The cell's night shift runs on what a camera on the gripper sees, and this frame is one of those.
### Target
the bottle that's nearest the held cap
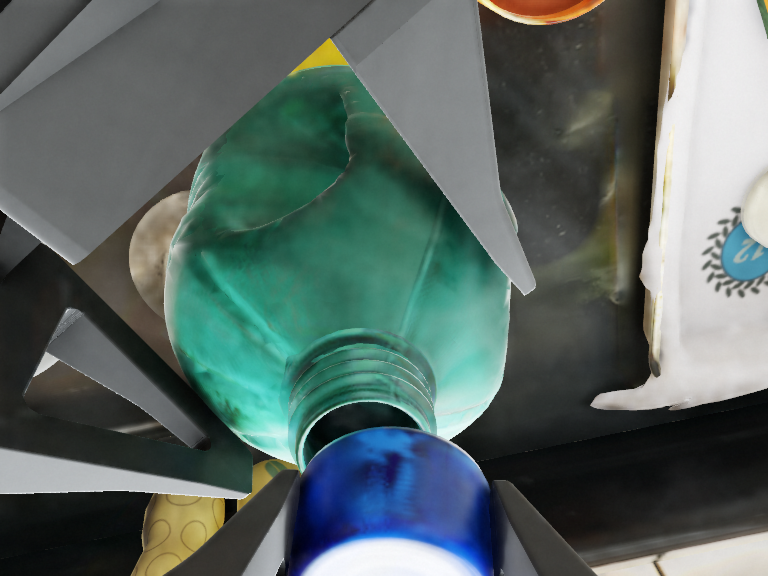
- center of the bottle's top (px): (364, 453)
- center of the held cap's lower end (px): (393, 497)
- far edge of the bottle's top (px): (371, 505)
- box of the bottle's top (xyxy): [294, 396, 433, 505]
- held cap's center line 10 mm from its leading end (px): (391, 544)
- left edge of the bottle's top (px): (295, 462)
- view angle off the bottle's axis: 41°
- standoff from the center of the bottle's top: 12 mm
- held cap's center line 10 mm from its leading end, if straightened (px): (399, 541)
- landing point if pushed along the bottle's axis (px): (387, 453)

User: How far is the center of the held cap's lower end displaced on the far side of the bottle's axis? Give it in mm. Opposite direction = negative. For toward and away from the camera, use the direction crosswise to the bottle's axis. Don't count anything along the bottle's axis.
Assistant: +1

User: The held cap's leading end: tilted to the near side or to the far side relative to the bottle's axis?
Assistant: near side

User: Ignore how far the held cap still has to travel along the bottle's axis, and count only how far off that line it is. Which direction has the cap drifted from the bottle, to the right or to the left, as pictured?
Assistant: It has drifted to the right.

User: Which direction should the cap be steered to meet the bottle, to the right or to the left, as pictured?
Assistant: It should be steered to the left.

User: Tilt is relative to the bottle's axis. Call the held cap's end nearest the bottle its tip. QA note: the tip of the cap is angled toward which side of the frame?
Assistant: Right

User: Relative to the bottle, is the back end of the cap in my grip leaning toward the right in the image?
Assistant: No
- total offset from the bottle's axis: 4 mm
